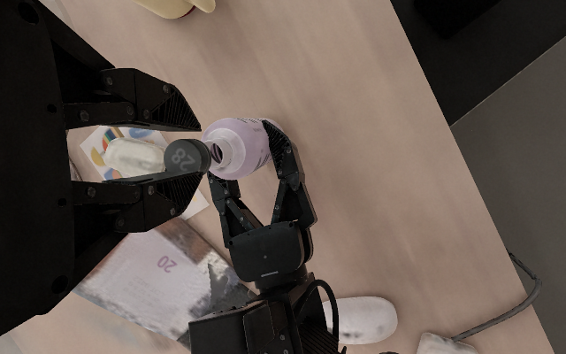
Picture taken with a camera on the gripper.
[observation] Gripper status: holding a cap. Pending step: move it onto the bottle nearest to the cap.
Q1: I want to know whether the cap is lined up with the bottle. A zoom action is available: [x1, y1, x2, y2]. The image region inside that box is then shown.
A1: [150, 110, 250, 210]
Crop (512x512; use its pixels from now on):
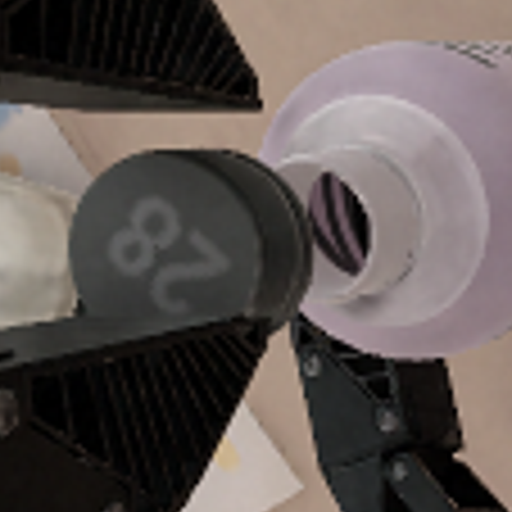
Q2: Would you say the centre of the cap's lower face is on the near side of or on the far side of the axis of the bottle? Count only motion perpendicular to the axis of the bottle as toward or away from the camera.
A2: far side
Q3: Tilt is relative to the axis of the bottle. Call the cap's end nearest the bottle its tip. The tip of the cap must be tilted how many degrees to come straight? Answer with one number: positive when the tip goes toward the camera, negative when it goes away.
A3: +6.6°
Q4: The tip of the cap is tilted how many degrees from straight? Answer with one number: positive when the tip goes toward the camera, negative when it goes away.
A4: -6.6°
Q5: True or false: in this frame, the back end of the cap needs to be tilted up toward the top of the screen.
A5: False
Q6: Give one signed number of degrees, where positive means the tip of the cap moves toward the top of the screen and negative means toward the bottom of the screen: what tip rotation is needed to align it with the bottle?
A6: 4.4
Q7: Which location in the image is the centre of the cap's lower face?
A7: (219, 250)
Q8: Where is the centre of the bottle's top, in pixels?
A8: (310, 232)
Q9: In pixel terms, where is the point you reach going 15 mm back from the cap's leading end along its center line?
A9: (170, 254)
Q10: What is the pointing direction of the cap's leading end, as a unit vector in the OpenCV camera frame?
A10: [0.12, -0.12, 0.99]
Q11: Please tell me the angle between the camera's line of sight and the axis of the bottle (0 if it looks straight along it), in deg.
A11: 28.8°
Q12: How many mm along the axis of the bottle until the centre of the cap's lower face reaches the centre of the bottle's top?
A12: 20.5 mm
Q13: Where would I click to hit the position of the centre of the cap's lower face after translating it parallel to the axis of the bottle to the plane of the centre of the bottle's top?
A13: (286, 232)
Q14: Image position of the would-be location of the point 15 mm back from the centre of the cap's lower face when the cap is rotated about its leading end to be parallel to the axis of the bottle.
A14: (162, 265)
